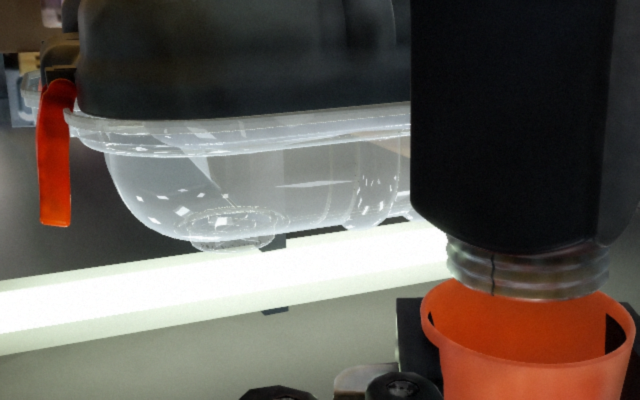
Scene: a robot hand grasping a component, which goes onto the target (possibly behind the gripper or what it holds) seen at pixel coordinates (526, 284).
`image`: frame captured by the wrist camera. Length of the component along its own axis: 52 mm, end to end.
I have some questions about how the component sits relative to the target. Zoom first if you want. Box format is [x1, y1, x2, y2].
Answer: [290, 50, 640, 400]
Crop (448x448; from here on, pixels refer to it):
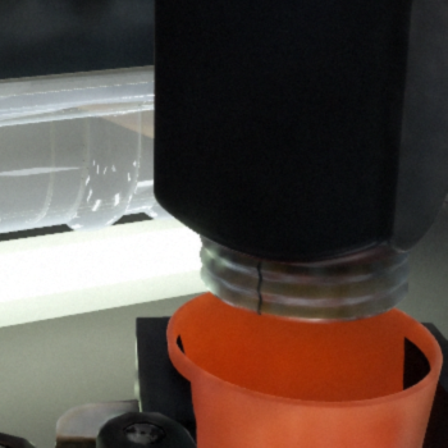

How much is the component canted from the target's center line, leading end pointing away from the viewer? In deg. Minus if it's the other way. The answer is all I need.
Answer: -2

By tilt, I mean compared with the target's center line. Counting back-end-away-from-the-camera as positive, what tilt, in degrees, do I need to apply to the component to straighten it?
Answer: -2 degrees

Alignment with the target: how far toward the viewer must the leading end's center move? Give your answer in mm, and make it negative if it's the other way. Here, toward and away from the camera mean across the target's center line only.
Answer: -3.1

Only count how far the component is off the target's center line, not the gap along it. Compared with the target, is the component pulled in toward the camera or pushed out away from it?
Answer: Pulled in

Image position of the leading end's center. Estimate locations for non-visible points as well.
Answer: (300, 332)

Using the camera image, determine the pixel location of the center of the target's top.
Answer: (302, 300)

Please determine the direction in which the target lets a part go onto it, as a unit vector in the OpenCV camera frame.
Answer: [-0.03, -0.96, -0.27]

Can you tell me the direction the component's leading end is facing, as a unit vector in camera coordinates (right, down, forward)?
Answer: [-0.03, -0.95, -0.30]

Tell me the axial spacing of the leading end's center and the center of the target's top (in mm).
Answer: 4.0 mm

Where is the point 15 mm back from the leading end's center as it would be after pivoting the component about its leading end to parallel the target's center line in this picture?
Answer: (296, 421)

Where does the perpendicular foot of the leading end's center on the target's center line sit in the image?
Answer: (301, 324)

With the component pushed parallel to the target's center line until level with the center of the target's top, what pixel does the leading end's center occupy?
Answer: (301, 308)
